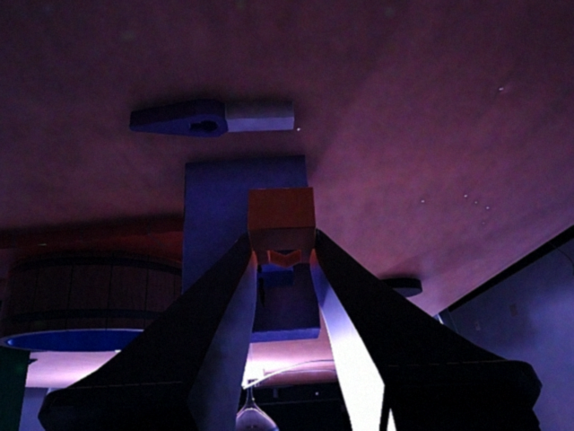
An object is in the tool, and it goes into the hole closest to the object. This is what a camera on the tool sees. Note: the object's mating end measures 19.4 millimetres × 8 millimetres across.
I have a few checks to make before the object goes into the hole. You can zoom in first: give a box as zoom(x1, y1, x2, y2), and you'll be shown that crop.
zoom(190, 170, 380, 360)
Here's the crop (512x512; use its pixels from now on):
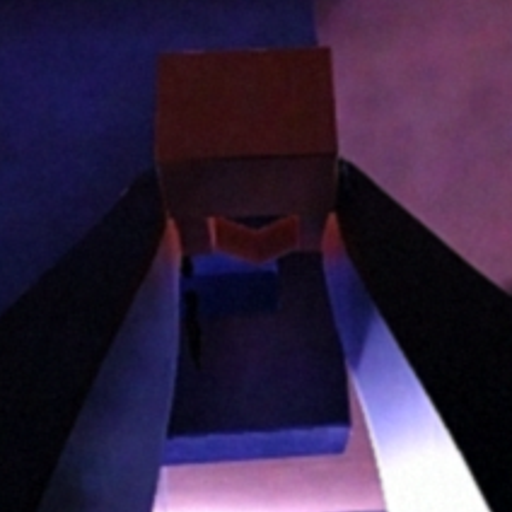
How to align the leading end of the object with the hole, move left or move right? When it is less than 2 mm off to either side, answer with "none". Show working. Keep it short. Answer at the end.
Leading end at [258, 254], hole at [199, 278]
Gap along the axis ≈ 10.3 mm
Pushed straight in, it lands at [260, 273]
Its miss has a component of 60.9 px right
Scale that way ≈ 6.9 px/mm
Offset = 60.9 / 6.9 = 8.8 mm
=> Left
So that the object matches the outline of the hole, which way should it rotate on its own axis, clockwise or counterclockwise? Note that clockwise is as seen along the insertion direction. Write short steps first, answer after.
Across its leading end, its midline runs from [237, 255] to [278, 253]
Matched to the hole, that would run from [238, 255] to [278, 253]
So it's rolled about 2° clockwise
=> Counterclockwise
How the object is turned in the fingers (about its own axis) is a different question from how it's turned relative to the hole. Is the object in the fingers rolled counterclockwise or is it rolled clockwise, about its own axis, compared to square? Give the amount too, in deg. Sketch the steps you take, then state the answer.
Across its leading end, its midline runs from [237, 255] to [278, 253]
Square in the fingers, that would run from [238, 255] to [278, 253]
So it's rolled about 2° clockwise
=> Clockwise, 2°
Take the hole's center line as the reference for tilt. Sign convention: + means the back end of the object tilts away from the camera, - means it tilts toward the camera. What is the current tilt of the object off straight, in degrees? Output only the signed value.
+8
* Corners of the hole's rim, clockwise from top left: [120, 246], [274, 236], [279, 311], [122, 322]
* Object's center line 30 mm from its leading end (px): [248, 146]
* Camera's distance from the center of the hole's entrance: 17.3 cm
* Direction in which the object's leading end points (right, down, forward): [0.03, 0.51, 0.86]
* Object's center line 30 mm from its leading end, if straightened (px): [249, 182]
